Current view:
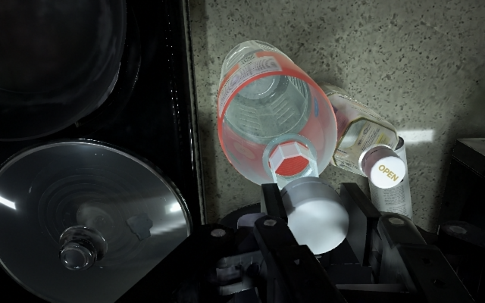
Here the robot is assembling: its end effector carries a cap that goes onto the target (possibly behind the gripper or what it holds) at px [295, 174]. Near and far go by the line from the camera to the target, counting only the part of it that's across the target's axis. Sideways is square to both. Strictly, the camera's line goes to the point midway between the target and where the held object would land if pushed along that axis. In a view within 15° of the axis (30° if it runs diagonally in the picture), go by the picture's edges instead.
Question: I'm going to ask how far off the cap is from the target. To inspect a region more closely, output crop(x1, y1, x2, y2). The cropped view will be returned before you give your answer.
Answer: crop(220, 130, 360, 270)
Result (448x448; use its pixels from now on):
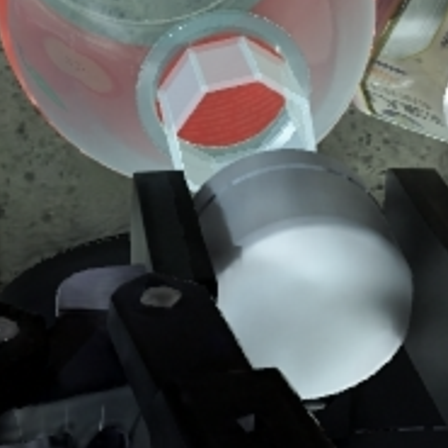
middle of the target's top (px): (242, 143)
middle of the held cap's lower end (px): (279, 237)
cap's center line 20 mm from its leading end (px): (308, 315)
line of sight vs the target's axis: 28°
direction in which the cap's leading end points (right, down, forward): [-0.04, -0.40, 0.92]

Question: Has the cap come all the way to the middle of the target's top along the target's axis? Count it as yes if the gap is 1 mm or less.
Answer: no
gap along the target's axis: 21 mm
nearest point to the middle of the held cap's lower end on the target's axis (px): (267, 206)
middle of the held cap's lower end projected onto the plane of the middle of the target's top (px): (253, 171)

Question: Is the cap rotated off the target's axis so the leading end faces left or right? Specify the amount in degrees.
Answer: 0°

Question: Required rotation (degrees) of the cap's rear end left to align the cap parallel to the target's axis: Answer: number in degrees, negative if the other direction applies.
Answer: 0

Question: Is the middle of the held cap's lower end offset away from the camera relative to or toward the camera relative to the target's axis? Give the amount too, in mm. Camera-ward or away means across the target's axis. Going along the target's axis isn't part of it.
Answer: away, 6 mm

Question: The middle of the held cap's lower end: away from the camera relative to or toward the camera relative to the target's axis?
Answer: away
